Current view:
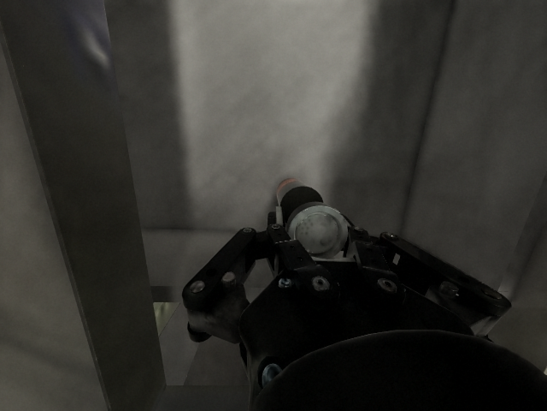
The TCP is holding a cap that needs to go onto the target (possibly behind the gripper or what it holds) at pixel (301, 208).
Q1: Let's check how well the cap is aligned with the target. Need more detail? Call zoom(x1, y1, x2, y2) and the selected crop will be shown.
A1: zoom(260, 160, 380, 280)
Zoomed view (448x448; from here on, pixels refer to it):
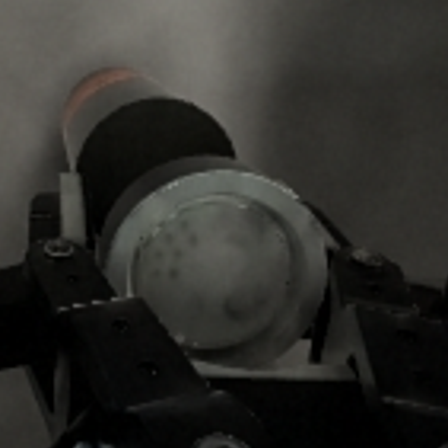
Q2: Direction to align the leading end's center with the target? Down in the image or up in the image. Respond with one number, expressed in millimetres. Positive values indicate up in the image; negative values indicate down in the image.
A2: 6.2
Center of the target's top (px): [156, 179]
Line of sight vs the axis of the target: 18°
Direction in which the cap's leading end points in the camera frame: [-0.02, -0.25, 0.97]
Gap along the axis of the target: 33.6 mm
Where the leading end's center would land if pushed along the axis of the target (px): [167, 203]
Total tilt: 0°
